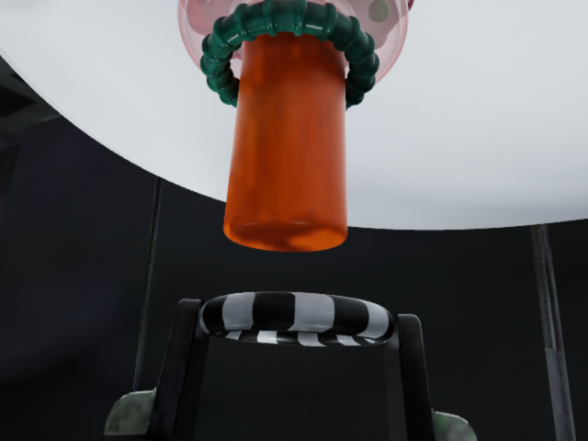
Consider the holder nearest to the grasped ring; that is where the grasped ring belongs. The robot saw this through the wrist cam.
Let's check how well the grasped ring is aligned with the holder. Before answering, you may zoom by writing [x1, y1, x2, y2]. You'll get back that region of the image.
[130, 131, 440, 441]
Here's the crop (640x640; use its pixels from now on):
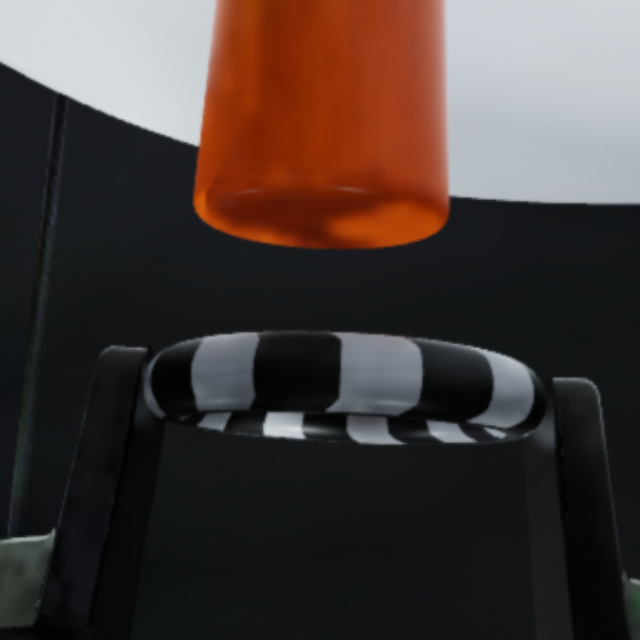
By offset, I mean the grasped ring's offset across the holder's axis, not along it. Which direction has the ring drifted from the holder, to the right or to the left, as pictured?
It has drifted to the right.
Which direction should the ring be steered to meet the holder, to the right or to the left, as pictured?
It should be steered to the left.
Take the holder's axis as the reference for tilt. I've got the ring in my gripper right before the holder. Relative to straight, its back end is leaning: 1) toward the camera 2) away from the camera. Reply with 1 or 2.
1
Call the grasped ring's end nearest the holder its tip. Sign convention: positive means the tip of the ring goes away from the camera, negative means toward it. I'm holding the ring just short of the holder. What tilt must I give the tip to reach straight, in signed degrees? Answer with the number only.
-4
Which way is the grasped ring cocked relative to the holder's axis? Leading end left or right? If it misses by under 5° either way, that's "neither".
neither
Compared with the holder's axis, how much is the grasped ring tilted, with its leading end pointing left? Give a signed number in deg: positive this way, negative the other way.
-1
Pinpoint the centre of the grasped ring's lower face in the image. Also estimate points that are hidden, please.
(347, 362)
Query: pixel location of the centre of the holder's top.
(320, 228)
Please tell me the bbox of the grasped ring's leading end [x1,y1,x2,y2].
[161, 324, 535, 388]
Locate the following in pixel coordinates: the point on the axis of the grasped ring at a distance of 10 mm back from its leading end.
(343, 429)
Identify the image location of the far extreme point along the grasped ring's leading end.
(343, 386)
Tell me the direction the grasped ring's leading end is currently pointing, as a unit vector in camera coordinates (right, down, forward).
[0.06, -0.93, 0.35]
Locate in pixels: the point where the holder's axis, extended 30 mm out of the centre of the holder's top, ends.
(311, 425)
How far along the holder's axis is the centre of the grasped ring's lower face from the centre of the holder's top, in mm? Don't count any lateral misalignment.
20.4 mm
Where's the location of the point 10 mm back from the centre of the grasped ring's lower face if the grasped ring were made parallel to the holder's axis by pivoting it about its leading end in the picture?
(344, 429)
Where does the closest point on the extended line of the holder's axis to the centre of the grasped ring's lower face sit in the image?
(314, 359)
